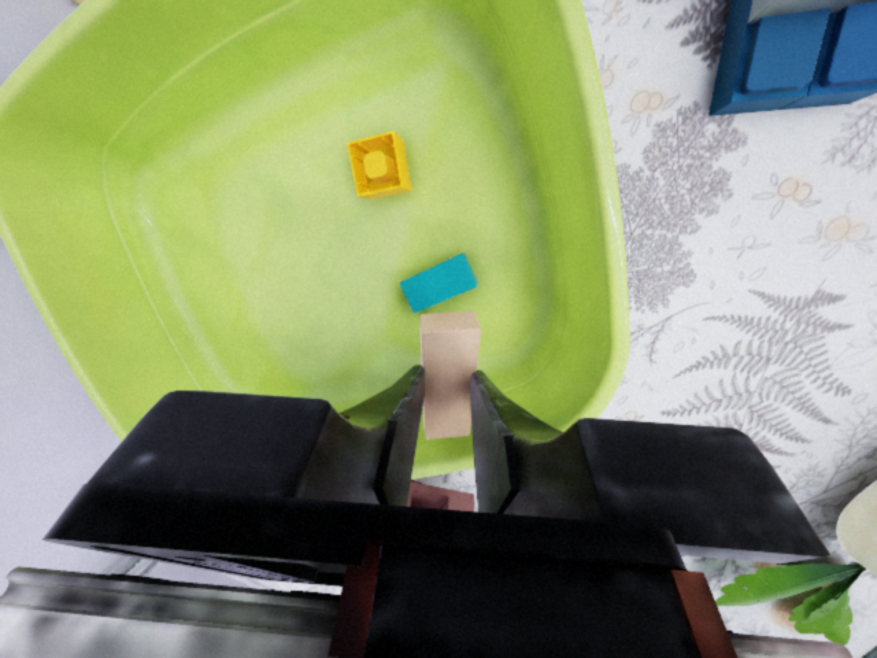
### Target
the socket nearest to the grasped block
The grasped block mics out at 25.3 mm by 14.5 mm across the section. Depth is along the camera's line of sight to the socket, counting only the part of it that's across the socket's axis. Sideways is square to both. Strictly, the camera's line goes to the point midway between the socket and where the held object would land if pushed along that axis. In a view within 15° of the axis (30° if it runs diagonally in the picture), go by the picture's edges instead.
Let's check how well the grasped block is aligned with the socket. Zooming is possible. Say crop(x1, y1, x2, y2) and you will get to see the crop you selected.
crop(320, 250, 650, 580)
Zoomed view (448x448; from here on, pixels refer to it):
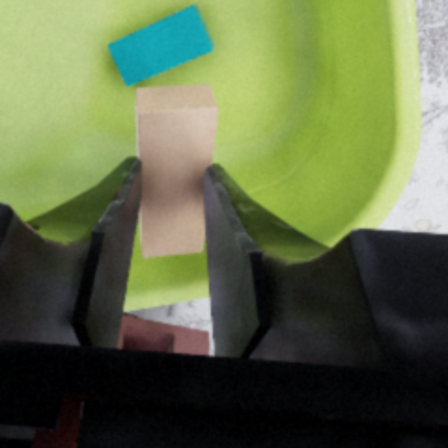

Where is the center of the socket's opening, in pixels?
(148, 344)

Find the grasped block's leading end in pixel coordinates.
(170, 241)

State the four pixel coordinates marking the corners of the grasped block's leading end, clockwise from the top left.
(139, 229), (197, 224), (203, 253), (142, 258)

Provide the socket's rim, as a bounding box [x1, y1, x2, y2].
[120, 324, 174, 366]

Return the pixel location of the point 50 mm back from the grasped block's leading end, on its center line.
(173, 154)

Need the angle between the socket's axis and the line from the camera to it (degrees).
28°

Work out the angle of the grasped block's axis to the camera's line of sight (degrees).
36°

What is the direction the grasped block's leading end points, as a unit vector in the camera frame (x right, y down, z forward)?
[-0.01, 0.80, 0.59]

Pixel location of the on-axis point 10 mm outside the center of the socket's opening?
(152, 335)

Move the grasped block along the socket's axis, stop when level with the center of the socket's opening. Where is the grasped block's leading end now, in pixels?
(134, 333)

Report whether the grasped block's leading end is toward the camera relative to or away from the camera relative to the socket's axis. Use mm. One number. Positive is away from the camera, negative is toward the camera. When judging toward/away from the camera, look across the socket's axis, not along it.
1.8

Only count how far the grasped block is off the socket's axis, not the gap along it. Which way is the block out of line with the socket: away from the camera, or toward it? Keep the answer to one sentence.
It is out of line away from the camera.

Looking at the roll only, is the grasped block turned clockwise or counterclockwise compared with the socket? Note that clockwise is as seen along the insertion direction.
counterclockwise

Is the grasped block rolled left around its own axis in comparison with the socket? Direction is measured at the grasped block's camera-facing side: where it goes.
no

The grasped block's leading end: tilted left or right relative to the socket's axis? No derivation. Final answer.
right

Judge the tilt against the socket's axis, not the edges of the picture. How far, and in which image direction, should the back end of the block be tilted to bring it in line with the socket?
11° to the right

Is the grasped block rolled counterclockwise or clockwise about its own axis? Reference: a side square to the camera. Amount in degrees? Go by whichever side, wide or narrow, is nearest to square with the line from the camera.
counterclockwise, 9°

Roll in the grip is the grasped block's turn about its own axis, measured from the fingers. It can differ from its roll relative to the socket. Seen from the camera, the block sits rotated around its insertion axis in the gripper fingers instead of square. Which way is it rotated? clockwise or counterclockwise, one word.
counterclockwise

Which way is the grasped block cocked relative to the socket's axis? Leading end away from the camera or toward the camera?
away
